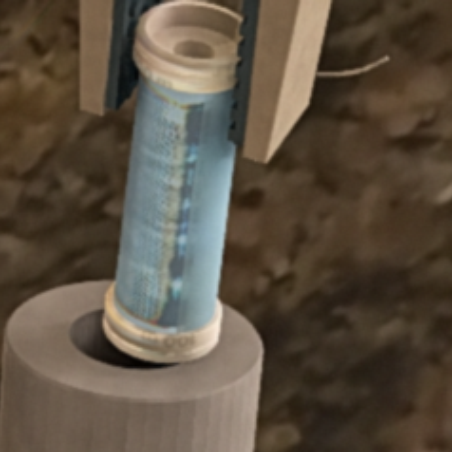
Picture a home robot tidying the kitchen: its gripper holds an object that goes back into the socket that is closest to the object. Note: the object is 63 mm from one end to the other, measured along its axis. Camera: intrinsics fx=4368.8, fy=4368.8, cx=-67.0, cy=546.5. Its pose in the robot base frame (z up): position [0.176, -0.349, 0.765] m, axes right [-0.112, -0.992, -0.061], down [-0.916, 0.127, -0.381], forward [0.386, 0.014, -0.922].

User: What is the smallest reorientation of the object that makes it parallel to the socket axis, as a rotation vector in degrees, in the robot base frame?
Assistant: [0, 8, 1]

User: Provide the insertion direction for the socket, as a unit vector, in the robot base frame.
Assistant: [-0.59, 0.17, -0.79]

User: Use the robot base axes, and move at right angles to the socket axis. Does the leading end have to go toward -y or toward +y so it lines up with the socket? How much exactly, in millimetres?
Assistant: +y, 4 mm

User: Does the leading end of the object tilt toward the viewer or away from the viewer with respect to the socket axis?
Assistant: Away

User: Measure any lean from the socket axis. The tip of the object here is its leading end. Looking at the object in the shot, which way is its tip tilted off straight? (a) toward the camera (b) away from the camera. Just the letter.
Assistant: b

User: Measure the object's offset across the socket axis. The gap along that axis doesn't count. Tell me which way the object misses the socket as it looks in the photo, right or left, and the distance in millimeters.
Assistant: Right, 4 millimeters

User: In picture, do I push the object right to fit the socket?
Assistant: No

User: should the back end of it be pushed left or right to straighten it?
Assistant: left

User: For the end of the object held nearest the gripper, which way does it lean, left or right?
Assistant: right
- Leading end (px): [160, 331]
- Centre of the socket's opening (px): [133, 337]
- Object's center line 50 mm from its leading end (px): [189, 86]
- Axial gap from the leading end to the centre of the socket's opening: 1 mm
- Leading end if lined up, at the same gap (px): [134, 330]
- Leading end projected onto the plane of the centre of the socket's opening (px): [159, 338]
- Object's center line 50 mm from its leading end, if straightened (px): [182, 67]
